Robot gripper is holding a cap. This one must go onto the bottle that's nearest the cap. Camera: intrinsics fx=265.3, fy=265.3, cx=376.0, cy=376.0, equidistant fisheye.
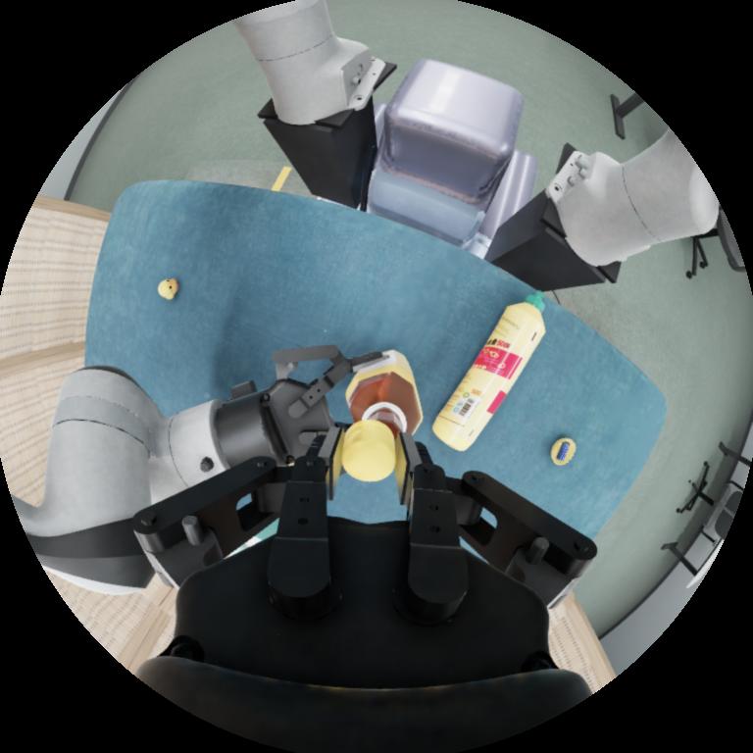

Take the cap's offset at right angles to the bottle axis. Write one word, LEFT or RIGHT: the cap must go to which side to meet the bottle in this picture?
RIGHT
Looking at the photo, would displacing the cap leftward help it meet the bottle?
No
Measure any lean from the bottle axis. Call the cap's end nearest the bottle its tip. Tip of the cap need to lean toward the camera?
No
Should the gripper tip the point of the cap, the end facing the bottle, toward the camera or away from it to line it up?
Away from it
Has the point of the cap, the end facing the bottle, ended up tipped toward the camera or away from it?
Toward the camera
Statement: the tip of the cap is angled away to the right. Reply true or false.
false
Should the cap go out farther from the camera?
No
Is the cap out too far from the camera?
Yes
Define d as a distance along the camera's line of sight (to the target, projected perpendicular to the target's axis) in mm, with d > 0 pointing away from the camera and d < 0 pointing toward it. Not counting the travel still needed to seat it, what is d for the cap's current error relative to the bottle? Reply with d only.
1.1
